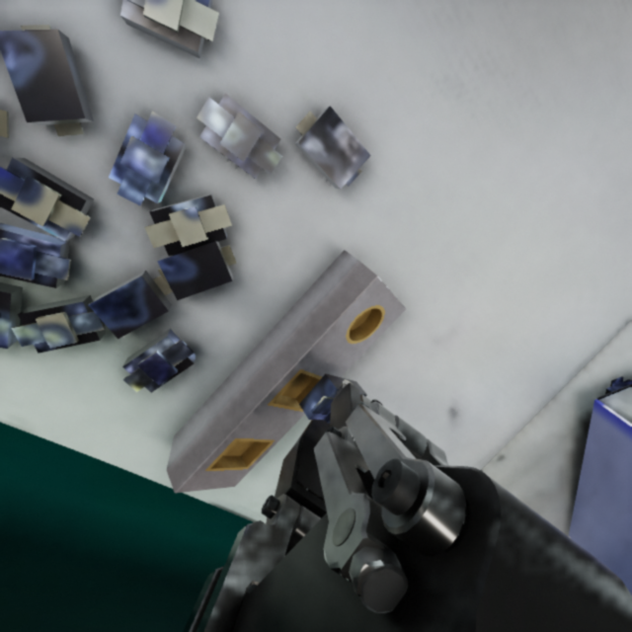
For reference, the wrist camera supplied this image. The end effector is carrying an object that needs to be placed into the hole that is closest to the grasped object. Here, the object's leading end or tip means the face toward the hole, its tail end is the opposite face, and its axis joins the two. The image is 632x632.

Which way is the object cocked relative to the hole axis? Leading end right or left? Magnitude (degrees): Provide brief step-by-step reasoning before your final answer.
Leading end at (329, 392)
10 mm back along its center line: (340, 408)
If it were straight, that would be at (341, 408)
The difference has a component of 0.8 px left
At about 2.23 px/mm, that's 0.8 / 2.23 = 0.4 mm
Its tail end leans asin(0.4 / 10) = 2° that way, so its leading end points right
Answer: right, 2°
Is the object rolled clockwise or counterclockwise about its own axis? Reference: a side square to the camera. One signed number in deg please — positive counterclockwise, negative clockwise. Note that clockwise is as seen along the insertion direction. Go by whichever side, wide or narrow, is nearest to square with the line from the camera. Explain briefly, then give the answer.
Across its leading end, its midline runs from (316, 406) to (342, 377)
Square to the camera, that would run from (312, 404) to (345, 380)
So it's rolled about 24° counterclockwise
Answer: 24
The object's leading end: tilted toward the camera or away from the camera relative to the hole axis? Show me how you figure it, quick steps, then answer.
If it were straight, the object would be seen about 66° from end-on
It's seen about 62° from end-on
Its tail end leans 66 - 62 = 4° toward the camera, so its leading end points away from the camera
Answer: away
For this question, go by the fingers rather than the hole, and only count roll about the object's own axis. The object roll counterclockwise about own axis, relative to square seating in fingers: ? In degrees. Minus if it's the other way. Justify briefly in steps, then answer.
Across its leading end, its midline runs from (316, 406) to (342, 377)
Square in the fingers, that would run from (316, 406) to (341, 377)
So it's rolled about 0°
Answer: 0
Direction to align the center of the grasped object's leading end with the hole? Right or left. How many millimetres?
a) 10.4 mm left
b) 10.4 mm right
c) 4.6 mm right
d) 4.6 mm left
a
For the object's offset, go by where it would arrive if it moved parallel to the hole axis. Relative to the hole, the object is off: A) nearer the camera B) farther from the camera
A
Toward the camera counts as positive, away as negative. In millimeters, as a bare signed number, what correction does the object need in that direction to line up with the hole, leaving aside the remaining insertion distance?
-5.5
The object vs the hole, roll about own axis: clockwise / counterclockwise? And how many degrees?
counterclockwise, 7°
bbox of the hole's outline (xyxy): [272, 372, 328, 408]
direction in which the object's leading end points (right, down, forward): [-0.50, -0.60, 0.63]
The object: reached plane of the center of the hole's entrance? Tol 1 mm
no
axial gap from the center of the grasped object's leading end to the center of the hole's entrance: 11.6 mm
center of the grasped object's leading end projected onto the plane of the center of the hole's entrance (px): (315, 374)
